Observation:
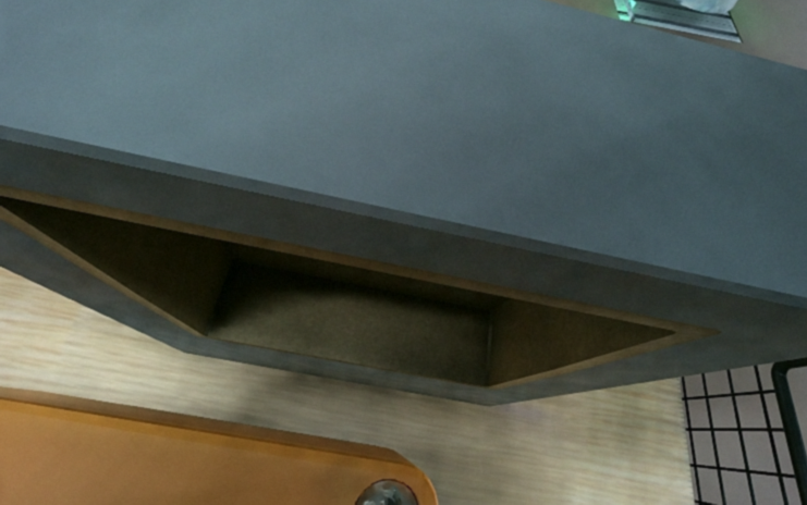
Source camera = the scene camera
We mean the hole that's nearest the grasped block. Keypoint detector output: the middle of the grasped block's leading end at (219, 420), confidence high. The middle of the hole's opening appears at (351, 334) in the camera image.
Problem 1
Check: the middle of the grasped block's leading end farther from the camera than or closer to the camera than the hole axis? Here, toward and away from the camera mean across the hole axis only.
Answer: Farther
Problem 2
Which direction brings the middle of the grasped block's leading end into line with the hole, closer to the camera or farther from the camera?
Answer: Closer
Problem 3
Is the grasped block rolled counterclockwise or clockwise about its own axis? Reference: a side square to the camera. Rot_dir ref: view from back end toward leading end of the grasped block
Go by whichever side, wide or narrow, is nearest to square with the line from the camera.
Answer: Counterclockwise
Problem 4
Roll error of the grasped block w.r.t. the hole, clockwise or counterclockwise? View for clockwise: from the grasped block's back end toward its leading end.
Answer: Counterclockwise
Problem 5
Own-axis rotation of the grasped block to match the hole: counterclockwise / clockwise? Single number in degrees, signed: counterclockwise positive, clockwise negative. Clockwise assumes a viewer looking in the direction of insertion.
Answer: -2
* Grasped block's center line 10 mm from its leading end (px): (198, 483)
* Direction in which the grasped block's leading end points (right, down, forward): [0.15, -0.89, 0.44]
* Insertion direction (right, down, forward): [0.15, -0.89, 0.44]
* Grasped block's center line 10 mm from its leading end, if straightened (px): (198, 483)
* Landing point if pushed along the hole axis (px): (251, 325)
